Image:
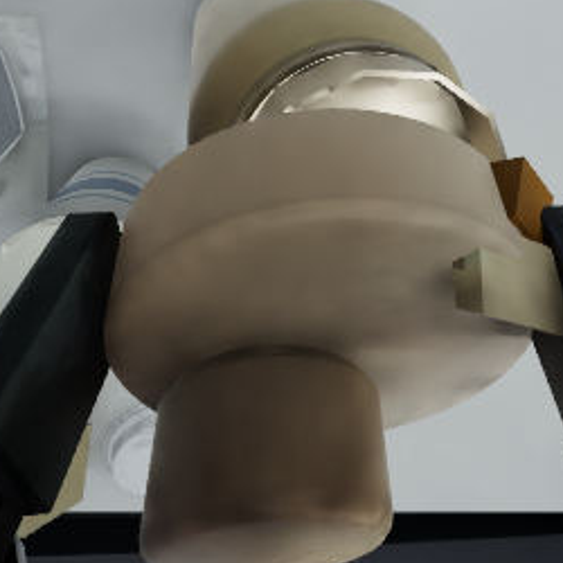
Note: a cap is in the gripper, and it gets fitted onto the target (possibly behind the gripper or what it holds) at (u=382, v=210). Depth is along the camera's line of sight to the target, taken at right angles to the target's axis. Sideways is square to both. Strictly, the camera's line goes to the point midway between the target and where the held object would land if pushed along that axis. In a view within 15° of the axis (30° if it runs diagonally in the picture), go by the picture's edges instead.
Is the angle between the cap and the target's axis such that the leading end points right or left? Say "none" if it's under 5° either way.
right
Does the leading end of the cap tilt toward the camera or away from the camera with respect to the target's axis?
toward
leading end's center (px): [326, 257]
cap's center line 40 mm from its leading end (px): [344, 479]
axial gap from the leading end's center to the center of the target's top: 13.9 mm
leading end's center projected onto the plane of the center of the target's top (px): [312, 224]
